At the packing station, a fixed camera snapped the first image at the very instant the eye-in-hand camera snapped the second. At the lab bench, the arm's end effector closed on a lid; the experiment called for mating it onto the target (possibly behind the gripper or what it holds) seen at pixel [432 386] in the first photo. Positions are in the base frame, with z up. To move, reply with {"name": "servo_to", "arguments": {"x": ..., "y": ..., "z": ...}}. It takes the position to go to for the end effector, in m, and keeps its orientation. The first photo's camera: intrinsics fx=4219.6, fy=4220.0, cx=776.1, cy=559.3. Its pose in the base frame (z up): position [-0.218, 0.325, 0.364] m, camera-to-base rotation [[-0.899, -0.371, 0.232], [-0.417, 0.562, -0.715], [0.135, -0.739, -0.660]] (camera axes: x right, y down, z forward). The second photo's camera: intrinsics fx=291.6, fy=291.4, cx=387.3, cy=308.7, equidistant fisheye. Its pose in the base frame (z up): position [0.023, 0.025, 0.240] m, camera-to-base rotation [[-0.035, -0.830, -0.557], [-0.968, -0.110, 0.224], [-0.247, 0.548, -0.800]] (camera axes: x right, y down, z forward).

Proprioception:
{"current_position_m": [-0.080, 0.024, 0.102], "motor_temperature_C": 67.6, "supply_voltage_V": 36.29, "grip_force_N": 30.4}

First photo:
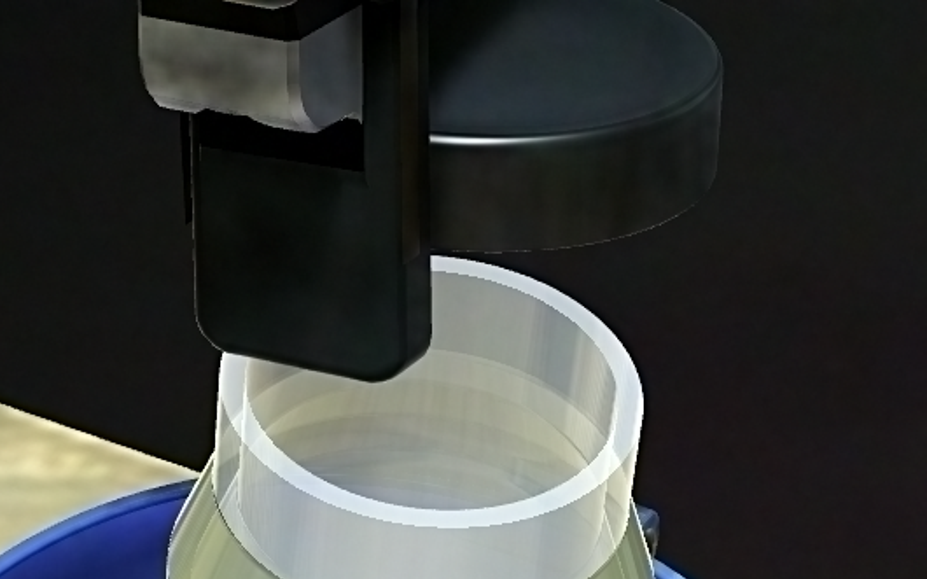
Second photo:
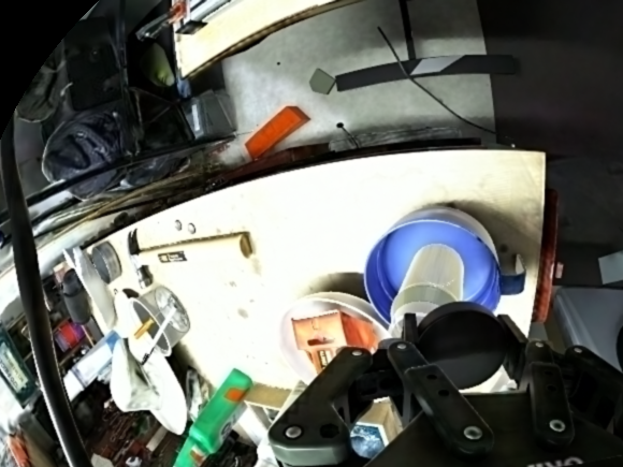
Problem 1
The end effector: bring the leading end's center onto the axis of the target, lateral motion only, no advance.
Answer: {"name": "servo_to", "arguments": {"x": -0.090, "y": 0.047, "z": 0.102}}

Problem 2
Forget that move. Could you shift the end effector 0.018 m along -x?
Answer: {"name": "servo_to", "arguments": {"x": -0.098, "y": 0.024, "z": 0.102}}
